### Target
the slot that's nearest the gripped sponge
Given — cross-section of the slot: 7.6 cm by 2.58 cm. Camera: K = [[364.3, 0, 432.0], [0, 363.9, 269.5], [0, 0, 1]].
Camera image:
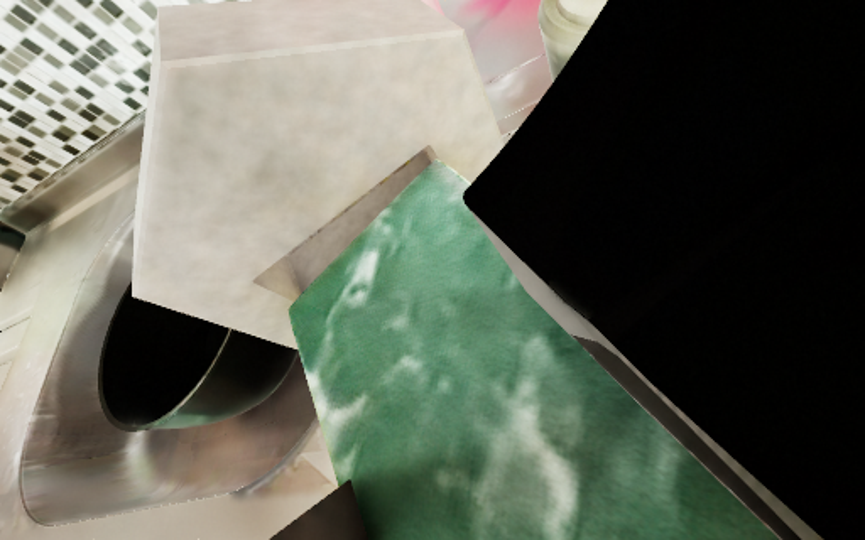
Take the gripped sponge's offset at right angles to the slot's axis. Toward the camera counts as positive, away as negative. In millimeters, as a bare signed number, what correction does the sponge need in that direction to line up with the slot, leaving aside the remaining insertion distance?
5.8

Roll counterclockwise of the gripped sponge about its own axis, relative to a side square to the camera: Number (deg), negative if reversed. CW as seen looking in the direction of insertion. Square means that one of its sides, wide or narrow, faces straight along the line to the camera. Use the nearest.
+16.7

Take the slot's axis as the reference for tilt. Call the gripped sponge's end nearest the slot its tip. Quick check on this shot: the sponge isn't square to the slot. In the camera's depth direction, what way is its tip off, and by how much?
Away from the camera, 7.4°

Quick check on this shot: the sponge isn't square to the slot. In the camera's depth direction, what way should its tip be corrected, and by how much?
Toward the camera, 7.4°

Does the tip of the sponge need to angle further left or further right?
Further right

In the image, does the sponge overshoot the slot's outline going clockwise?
No.

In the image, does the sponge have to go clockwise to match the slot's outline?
Yes.
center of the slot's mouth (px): x=359, y=233
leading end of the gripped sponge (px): x=379, y=249
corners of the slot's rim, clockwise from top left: x=250, y=281, x=429, y=143, x=457, y=190, x=303, y=306
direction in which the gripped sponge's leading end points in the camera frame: [-0.46, -0.60, 0.66]
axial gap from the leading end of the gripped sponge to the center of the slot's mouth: 6.0 mm
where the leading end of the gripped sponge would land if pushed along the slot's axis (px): x=373, y=238
